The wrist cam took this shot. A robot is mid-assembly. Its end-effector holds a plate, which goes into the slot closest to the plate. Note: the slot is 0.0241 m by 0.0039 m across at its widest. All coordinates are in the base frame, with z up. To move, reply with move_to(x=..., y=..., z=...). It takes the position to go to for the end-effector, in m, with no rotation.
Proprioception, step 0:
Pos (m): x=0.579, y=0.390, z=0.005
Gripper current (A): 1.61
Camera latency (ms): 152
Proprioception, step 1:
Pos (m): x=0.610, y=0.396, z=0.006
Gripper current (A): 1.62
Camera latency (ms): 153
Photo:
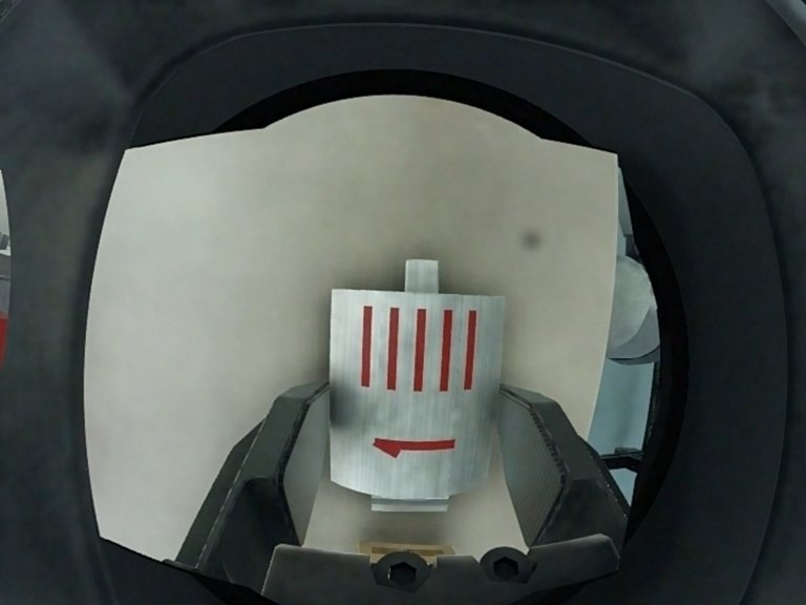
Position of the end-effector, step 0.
x=0.579, y=0.390, z=0.005

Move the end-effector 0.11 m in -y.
move_to(x=0.610, y=0.286, z=0.006)
